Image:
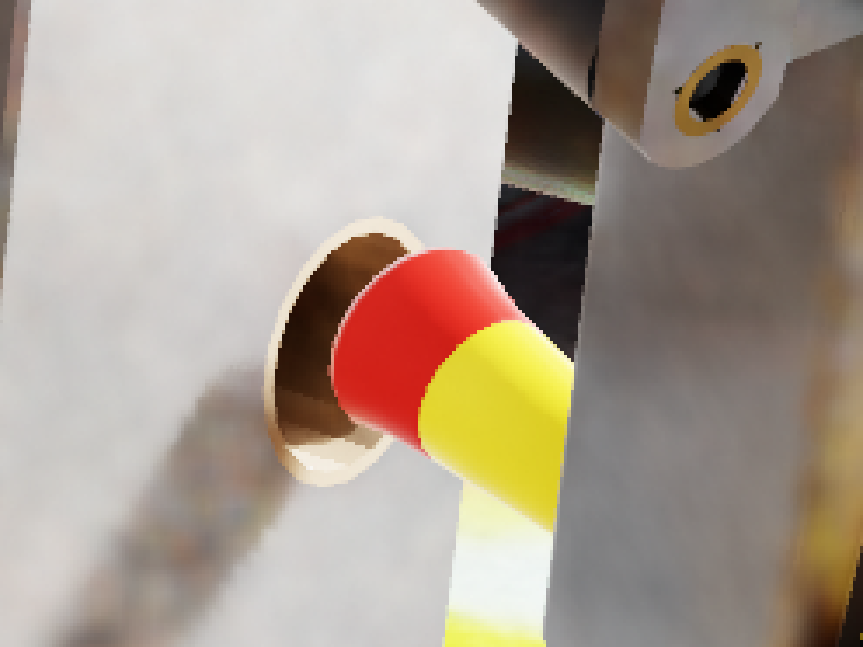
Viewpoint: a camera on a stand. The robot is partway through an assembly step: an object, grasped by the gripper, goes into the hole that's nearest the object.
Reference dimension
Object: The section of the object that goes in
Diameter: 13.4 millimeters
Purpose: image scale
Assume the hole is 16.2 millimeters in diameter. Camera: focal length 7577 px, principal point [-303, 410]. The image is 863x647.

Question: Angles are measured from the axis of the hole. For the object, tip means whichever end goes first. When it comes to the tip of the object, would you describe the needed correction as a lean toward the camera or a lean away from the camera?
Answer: Toward

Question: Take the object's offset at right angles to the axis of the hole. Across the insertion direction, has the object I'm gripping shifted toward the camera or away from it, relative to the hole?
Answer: It has shifted toward the camera.

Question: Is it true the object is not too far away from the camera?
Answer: Yes

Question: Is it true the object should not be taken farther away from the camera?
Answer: No

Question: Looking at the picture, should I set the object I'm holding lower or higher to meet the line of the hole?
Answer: lower

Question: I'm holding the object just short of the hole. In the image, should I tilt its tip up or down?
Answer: Down
